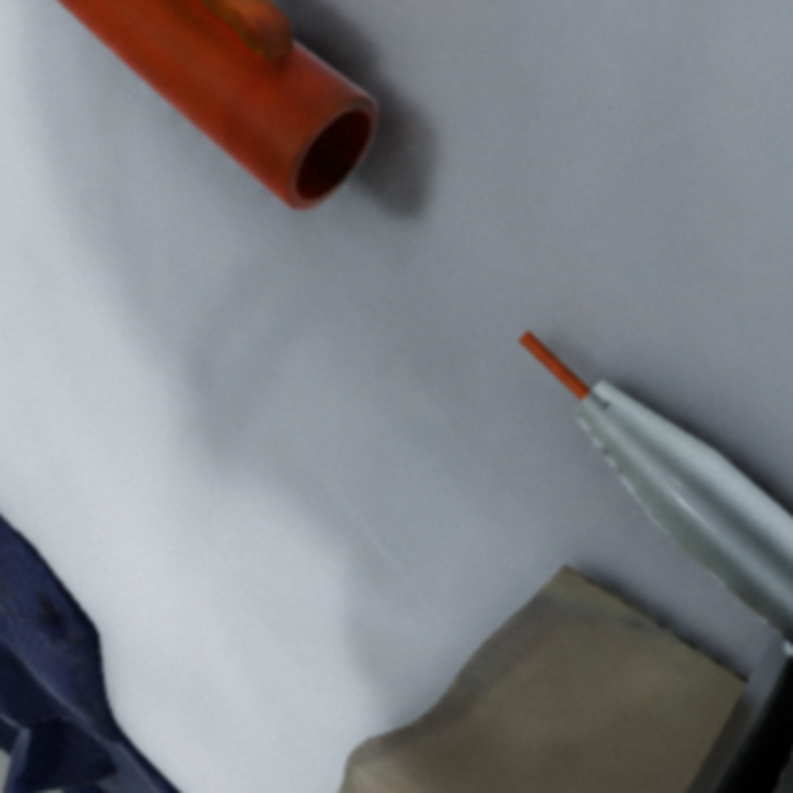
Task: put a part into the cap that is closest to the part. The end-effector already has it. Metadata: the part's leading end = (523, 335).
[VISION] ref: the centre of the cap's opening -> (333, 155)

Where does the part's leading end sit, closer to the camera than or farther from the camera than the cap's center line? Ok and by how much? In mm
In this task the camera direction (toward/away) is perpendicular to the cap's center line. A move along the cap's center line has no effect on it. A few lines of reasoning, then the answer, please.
Leading end at (523, 335), cap at (333, 155)
Gap along the axis ≈ 22.7 mm
Pushed straight in, it lands at (342, 196)
Its miss has a component of 31.8 px farther from the camera
Scale that way ≈ 4.48 px/mm
Offset = 31.8 / 4.48 = 7.1 mm
Answer: farther, 7.1 mm
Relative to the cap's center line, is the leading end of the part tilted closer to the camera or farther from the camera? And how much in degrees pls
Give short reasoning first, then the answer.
If it were straight, the part would be seen about 81° from end-on
It's seen about 81° from end-on
Its tail end leans 81 - 81 = 0°
Answer: 0°
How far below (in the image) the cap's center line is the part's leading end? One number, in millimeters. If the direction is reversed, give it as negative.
2.5
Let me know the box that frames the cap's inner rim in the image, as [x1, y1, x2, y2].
[295, 109, 370, 199]
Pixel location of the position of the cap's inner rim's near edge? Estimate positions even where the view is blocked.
(315, 139)
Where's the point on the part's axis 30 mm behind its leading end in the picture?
(764, 556)
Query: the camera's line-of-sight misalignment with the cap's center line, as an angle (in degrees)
63°
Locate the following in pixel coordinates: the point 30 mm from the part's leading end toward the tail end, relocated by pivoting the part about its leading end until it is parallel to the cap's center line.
(789, 525)
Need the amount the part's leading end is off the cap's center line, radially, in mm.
7.5 mm
